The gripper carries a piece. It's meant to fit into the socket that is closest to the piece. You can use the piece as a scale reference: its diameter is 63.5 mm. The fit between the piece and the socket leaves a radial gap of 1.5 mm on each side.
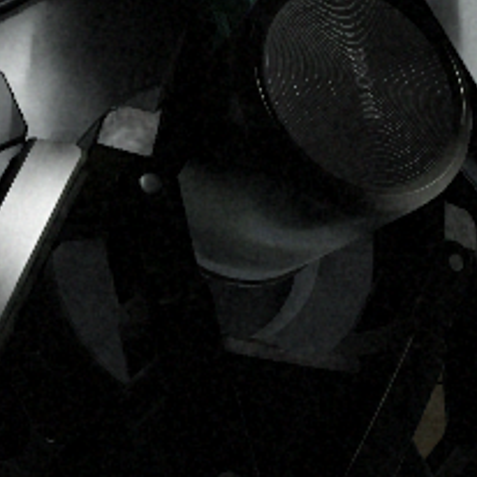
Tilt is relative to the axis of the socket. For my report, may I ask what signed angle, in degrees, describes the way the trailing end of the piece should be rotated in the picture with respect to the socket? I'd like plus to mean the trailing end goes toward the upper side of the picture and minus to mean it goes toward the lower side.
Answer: -2°
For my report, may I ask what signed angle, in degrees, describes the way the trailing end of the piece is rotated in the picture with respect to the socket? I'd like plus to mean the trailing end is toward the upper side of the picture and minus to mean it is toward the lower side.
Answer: +2°
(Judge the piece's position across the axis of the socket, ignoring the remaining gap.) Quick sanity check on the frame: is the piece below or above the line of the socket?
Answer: Above
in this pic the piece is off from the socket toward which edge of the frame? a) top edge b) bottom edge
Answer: a
